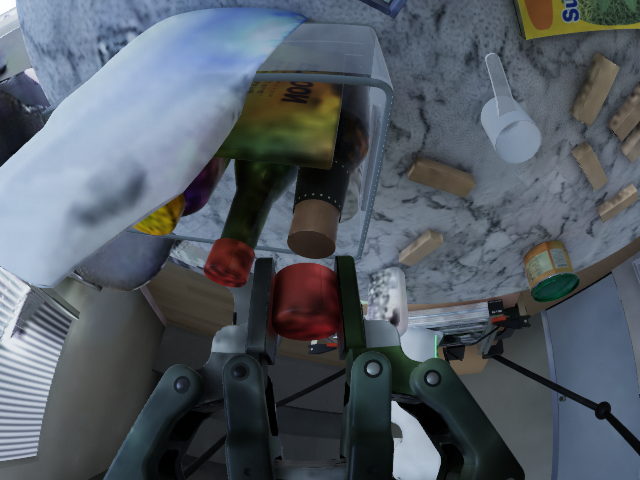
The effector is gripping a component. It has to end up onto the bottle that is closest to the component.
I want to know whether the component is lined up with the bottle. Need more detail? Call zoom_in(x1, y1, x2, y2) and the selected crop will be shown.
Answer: zoom_in(220, 220, 390, 390)
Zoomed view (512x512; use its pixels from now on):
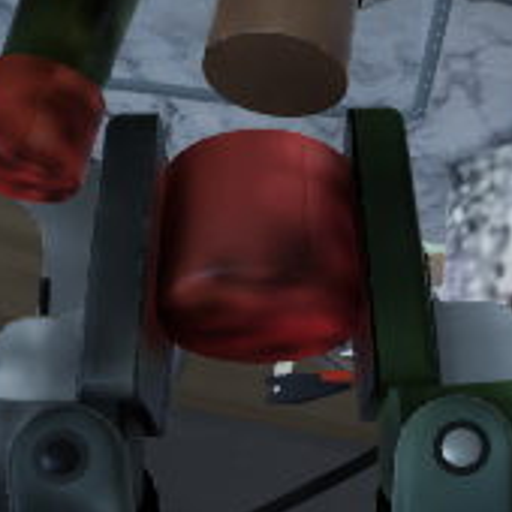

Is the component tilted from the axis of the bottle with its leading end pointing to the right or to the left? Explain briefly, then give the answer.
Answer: Leading end at (259, 188)
20 mm back along its center line: (260, 325)
If it were straight, that would be at (234, 331)
The difference has a component of 24.5 px to the right
At about 8.34 px/mm, that's 24.5 / 8.34 = 2.9 mm
Its back end leans asin(2.9 / 20) = 8° that way, so its leading end points to the left
=> left

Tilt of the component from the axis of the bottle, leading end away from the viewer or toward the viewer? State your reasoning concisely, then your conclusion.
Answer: If it were straight, the component would be seen about 63° from end-on
It's seen about 55° from end-on
Its back end leans 63 - 55 = 8° toward the viewer, so its leading end points away from the viewer
=> away
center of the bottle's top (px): (274, 78)
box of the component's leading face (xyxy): [162, 126, 355, 238]
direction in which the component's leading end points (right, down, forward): [-0.04, -0.73, 0.69]
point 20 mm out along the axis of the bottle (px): (252, 203)
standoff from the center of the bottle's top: 17.6 mm
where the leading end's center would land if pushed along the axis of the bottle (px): (278, 79)
